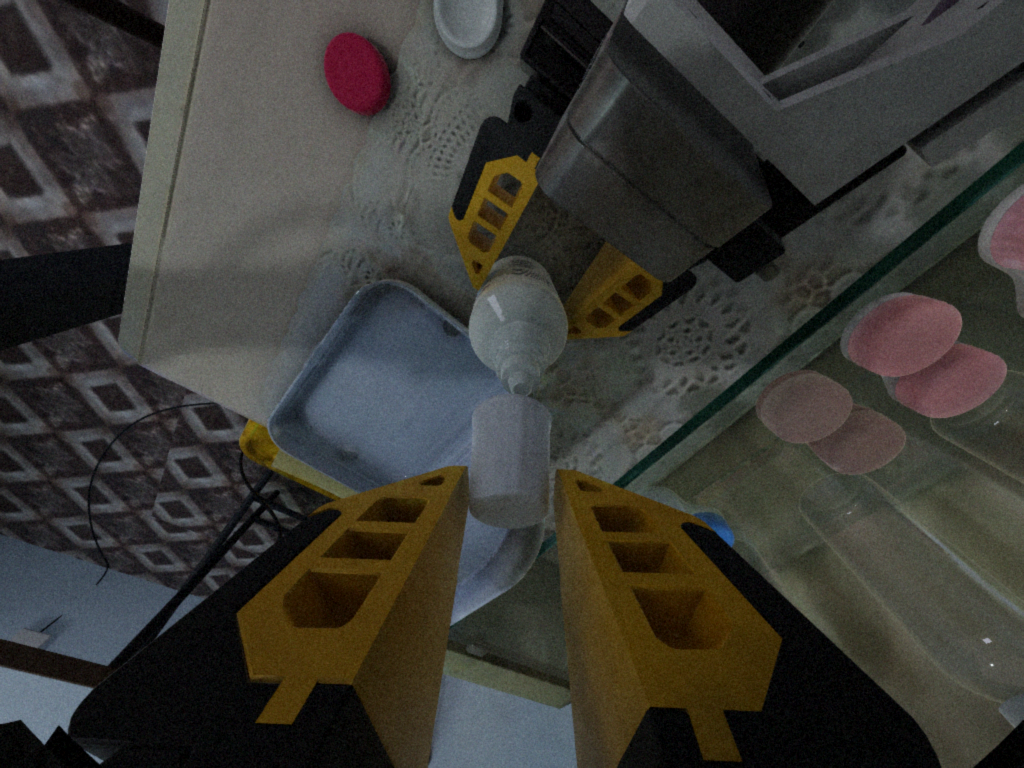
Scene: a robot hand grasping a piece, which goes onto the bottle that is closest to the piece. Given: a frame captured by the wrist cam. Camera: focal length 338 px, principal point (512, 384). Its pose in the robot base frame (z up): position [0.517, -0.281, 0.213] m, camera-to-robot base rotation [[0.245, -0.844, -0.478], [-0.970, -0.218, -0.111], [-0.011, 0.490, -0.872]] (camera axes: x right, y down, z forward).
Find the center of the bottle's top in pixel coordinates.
(521, 389)

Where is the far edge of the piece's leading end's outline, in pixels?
(512, 444)

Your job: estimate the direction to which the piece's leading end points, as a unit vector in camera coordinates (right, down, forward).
[0.03, -0.69, 0.72]

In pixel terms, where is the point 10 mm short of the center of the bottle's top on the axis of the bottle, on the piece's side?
(521, 407)

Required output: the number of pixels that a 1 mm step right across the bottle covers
3.2

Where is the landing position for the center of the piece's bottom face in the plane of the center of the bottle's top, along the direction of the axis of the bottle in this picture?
(511, 411)

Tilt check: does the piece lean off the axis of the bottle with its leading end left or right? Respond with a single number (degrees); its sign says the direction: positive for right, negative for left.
1

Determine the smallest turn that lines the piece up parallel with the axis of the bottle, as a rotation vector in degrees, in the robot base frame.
[-2, 14, 0]

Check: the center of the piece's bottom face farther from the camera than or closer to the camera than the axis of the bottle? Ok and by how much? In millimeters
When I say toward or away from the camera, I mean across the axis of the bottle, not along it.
8.1 mm farther

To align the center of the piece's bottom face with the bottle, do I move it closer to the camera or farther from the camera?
Closer

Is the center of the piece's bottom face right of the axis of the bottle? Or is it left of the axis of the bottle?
Left

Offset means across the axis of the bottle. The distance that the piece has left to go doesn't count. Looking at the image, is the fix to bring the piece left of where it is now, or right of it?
The fix is to bring it right.

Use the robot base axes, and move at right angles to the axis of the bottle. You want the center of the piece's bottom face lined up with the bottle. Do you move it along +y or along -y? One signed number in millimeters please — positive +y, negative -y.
-0.8

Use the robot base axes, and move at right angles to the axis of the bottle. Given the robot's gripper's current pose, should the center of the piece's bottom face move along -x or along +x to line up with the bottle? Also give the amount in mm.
8.6 mm +x

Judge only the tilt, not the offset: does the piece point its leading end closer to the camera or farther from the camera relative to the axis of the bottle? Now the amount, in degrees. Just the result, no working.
14° closer

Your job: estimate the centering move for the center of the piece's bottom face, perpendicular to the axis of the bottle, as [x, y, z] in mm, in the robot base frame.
[8.6, -0.8, 0.0]

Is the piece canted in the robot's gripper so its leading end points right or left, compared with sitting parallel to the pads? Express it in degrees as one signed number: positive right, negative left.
0
